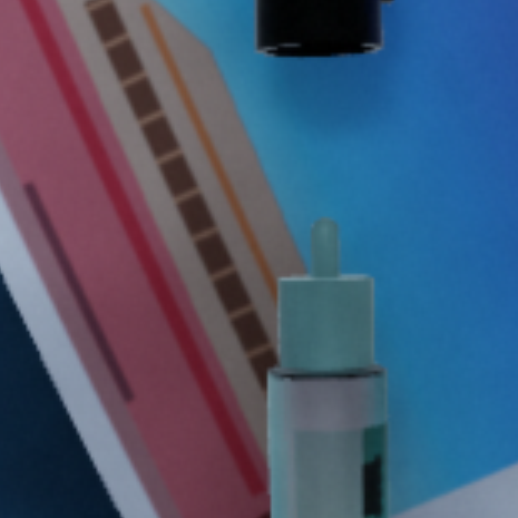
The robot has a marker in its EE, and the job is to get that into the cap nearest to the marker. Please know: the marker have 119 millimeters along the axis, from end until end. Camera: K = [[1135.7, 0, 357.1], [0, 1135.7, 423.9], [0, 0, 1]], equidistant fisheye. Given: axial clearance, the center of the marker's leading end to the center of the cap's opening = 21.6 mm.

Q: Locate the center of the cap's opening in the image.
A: [319, 50]
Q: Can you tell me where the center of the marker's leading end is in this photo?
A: [325, 217]
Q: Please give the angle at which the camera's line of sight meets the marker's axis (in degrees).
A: 90
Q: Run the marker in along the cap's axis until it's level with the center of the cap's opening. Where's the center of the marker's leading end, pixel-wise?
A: [319, 52]
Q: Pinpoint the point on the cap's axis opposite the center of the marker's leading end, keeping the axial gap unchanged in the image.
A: [324, 217]
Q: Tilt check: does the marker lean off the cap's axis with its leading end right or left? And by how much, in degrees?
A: 1 degree right
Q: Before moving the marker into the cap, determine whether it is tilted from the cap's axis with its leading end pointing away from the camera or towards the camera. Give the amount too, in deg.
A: 2 degrees away
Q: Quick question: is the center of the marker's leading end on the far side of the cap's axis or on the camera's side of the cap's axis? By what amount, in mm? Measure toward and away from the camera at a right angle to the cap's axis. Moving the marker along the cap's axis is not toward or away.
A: Hard to tell from this view: probably between 3.0 mm to the camera's side and 13.0 mm to the far side. I'd look again from closer, or from another side.
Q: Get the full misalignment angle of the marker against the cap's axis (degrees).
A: 2
